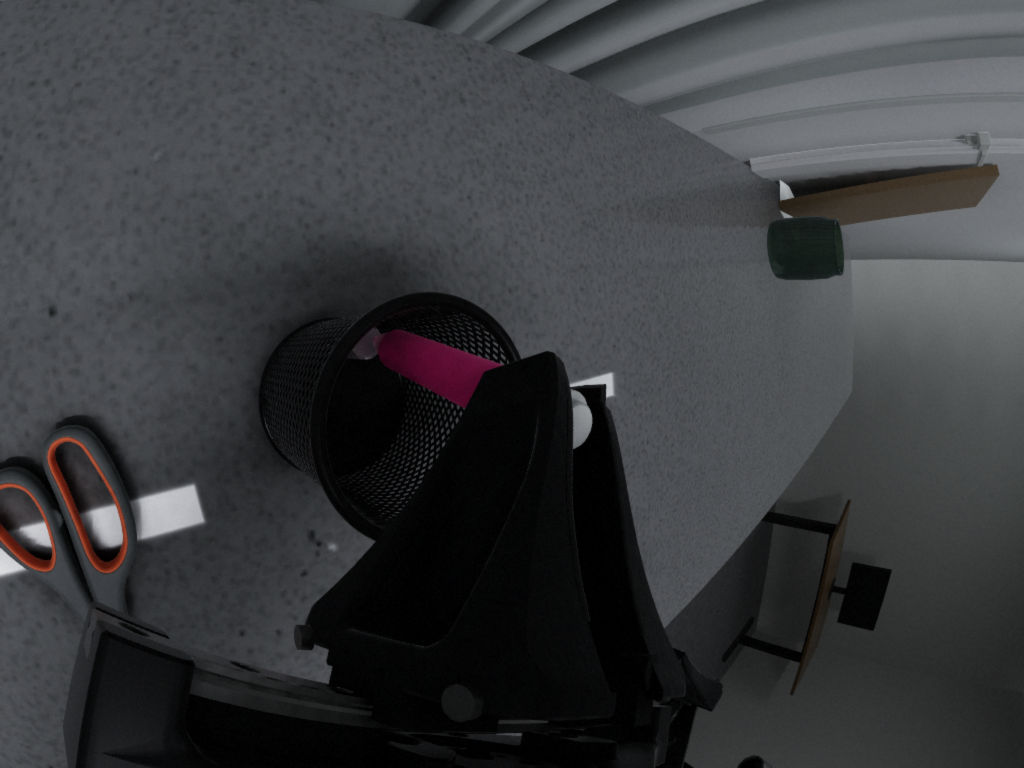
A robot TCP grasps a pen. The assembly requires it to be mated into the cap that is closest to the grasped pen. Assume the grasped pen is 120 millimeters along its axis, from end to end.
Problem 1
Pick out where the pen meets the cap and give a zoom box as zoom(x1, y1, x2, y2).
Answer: zoom(300, 290, 400, 390)
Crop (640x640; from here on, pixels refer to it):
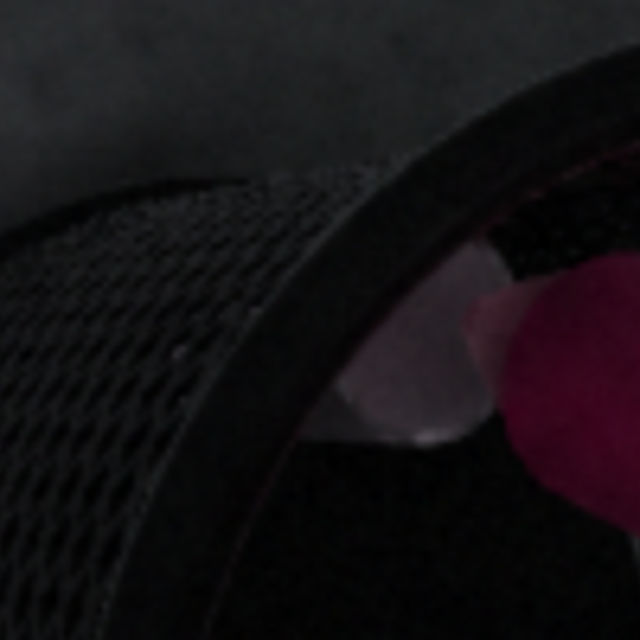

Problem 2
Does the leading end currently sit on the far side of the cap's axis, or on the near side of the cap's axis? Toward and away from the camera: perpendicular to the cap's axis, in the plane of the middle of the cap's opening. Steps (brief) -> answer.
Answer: Leading end at (481, 319), cap at (425, 330)
Gap along the axis ≈ 13.0 mm
Pushed straight in, it lands at (401, 321)
Its miss has a component of 23.8 px to the near side
Scale that way ≈ 12.72 px/mm
Offset = 23.8 / 12.72 = 1.9 mm
Answer: near side

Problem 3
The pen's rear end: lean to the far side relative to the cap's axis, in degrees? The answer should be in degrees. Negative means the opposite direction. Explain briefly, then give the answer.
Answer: Leading end at (481, 319)
20 mm back along its center line: (600, 372)
If it were straight, that would be at (623, 317)
The difference has a component of 20.9 px to the near side
At about 14.27 px/mm, that's 20.9 / 14.27 = 1.5 mm
Its rear end leans asin(1.5 / 20) = 4° that way, so its leading end points to the far side
Answer: -4

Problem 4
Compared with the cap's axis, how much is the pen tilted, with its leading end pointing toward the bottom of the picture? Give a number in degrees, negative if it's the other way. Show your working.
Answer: Leading end at (481, 319)
20 mm back along its center line: (600, 372)
If it were straight, that would be at (623, 317)
The difference has a component of 54.7 px toward the bottom of the picture
At about 16.37 px/mm, that's 54.7 / 16.37 = 3.3 mm
Its rear end leans asin(3.3 / 20) = 9° that way, so its leading end points toward the top of the picture
Answer: -9
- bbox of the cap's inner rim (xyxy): [333, 230, 515, 432]
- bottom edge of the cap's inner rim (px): (426, 432)
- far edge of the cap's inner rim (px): (515, 329)
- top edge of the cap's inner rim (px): (425, 229)
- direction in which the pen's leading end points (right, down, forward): [-0.61, -0.24, 0.76]
